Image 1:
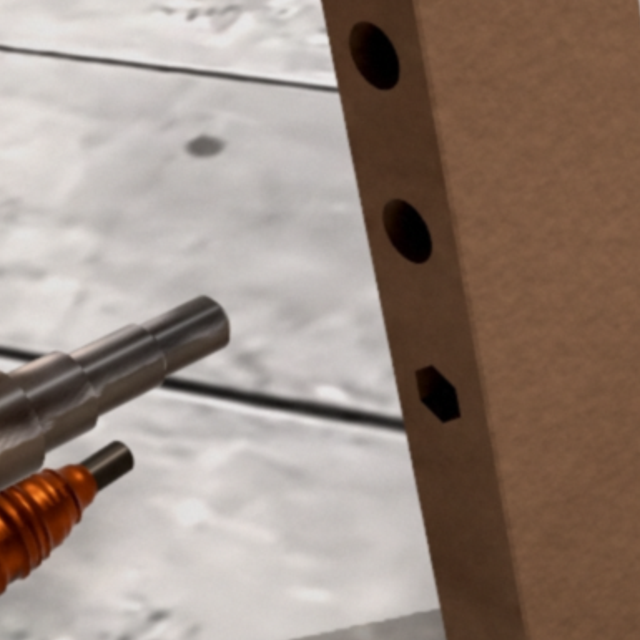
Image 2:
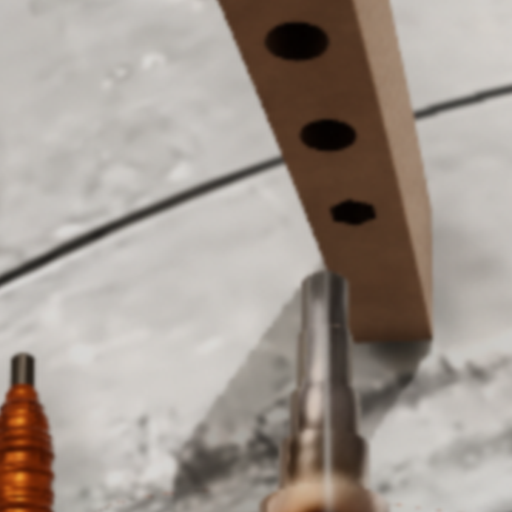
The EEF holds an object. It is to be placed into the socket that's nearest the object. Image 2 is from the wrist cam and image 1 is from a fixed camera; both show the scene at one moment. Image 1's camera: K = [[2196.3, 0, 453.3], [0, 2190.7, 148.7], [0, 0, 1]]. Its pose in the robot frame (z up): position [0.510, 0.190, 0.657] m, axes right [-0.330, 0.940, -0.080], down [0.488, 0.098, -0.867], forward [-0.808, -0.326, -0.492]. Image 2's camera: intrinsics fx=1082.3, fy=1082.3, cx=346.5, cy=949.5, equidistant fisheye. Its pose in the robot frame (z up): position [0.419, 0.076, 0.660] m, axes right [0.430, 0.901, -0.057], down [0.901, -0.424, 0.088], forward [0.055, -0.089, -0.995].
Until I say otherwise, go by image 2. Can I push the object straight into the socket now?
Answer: Not yet. Swing the object's back end 5° to the far side, pivoting on its leading end. Move the object 2.6 mm to the far side. Then push it straight in.
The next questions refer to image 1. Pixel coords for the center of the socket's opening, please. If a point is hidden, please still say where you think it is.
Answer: (407,231)
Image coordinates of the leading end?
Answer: (216,319)
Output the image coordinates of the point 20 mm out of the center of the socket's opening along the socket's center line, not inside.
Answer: (264,313)
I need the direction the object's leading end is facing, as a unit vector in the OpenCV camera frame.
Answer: [0.70, -0.33, 0.63]
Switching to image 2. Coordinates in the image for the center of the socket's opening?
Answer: (328,135)
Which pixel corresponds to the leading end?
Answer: (325,280)
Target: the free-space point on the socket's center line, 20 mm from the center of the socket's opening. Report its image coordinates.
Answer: (325,251)
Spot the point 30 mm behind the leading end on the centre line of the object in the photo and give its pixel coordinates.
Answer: (324,489)
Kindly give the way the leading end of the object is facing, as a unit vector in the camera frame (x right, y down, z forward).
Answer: [0.00, -1.00, -0.01]
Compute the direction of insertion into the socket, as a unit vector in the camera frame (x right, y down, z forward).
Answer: [0.01, -1.00, -0.09]
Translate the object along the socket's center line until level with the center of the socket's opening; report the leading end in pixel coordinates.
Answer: (328,124)
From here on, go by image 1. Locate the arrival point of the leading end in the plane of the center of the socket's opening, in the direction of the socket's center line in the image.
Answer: (406,211)
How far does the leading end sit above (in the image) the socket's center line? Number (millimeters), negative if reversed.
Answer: 1.8
